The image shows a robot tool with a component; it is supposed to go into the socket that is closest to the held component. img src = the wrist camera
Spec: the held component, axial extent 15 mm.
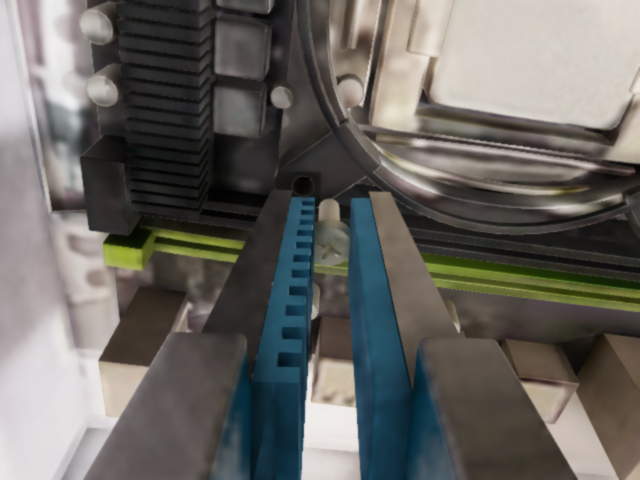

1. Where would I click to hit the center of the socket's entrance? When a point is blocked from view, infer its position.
[303, 186]
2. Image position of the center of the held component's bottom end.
[329, 206]
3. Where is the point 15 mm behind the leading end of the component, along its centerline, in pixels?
[329, 248]
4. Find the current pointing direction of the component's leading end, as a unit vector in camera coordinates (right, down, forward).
[0.01, -0.53, 0.85]
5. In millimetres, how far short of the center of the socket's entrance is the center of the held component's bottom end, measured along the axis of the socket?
5 mm
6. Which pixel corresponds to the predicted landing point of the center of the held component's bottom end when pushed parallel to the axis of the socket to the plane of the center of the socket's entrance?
[329, 195]
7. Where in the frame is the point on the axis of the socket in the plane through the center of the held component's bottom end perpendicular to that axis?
[301, 196]
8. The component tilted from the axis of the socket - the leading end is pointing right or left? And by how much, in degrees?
Left, 1°
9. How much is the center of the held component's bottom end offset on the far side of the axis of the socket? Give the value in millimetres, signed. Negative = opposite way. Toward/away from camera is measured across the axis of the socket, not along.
2
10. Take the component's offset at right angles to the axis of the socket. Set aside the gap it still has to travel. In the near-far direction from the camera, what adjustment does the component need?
Move it nearer the camera.
